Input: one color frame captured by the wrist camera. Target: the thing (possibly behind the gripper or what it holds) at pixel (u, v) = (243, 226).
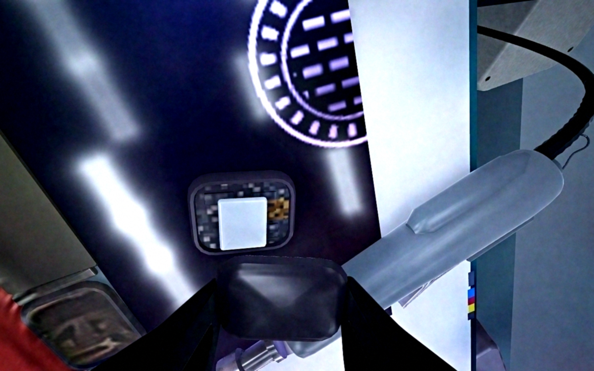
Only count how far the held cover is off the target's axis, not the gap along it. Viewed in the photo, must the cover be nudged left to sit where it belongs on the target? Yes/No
Yes

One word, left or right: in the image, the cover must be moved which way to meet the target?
left

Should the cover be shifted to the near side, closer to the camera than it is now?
Yes

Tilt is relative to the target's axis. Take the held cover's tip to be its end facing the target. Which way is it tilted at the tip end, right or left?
right
